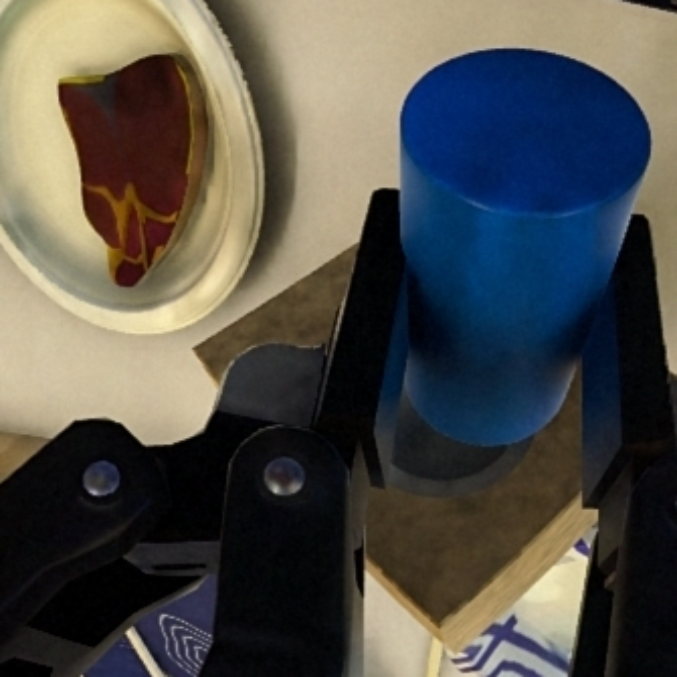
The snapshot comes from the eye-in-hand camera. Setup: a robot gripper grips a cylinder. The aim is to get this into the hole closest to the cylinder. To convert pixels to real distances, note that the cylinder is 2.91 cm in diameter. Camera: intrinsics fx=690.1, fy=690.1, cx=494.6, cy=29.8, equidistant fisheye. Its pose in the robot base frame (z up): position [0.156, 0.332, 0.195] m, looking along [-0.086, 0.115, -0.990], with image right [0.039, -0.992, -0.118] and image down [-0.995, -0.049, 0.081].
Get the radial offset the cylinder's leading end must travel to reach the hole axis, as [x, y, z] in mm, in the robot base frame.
[1.3, 10.2, -2.7]

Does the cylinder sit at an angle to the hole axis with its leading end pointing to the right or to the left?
Left

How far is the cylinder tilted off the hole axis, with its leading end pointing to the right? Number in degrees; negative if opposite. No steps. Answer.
-6
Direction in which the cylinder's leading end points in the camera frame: [-0.08, 0.83, 0.54]
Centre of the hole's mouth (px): (442, 413)
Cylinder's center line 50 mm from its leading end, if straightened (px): (474, 170)
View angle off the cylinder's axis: 29°

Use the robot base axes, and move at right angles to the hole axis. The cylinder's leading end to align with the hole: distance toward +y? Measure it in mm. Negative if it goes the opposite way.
10.2

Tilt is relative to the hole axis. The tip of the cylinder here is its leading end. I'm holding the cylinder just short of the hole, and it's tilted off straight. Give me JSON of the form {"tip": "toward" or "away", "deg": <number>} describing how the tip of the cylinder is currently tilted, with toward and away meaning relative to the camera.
{"tip": "away", "deg": 2}

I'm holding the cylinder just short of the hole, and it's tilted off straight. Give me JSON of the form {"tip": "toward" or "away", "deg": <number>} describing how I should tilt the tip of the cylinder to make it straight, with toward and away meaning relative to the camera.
{"tip": "toward", "deg": 2}
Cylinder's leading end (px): (485, 373)

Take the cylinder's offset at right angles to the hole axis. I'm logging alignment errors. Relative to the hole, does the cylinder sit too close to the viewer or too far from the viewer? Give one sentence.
It sits too close to the viewer.
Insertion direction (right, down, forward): [0.02, 0.85, 0.52]

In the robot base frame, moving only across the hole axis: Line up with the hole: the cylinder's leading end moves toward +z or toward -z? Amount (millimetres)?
-z, 2.7 mm
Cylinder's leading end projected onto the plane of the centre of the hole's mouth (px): (489, 431)
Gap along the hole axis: 24.5 mm
